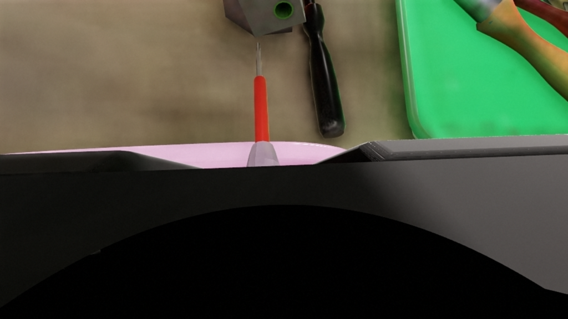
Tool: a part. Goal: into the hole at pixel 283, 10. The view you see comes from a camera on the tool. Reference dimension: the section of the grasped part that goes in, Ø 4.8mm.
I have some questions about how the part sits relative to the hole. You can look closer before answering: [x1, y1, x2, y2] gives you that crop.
[200, 0, 330, 130]
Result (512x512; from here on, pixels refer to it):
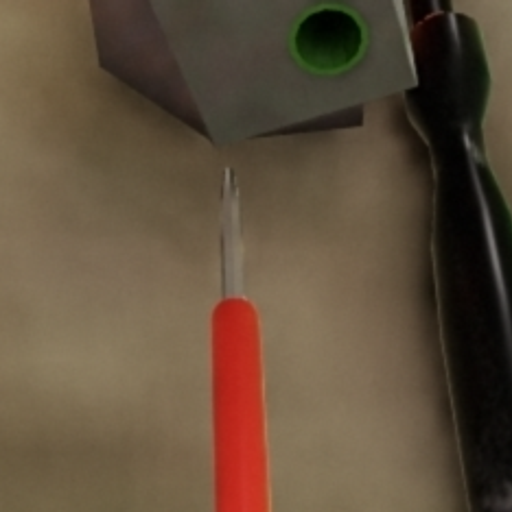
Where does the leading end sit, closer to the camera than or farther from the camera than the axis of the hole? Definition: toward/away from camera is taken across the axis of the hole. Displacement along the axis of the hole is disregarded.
farther
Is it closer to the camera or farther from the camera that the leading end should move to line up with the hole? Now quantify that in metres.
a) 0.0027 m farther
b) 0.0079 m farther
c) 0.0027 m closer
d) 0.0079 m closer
c
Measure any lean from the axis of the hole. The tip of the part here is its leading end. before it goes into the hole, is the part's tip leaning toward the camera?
no
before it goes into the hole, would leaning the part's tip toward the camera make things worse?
no
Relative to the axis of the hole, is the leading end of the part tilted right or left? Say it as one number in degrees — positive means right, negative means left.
1
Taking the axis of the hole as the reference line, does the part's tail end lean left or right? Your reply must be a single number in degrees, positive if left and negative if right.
1
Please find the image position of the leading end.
[228, 171]
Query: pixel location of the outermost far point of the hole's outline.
[330, 69]
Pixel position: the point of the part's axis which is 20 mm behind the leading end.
[234, 301]
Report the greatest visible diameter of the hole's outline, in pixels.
68
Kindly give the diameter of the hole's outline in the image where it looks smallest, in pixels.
59
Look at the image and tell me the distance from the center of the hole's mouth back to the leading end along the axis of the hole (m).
0.0168
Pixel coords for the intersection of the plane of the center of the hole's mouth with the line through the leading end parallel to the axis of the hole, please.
[222, 71]
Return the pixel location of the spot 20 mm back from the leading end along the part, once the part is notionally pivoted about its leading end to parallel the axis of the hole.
[237, 307]
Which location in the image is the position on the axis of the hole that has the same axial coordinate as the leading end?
[341, 138]
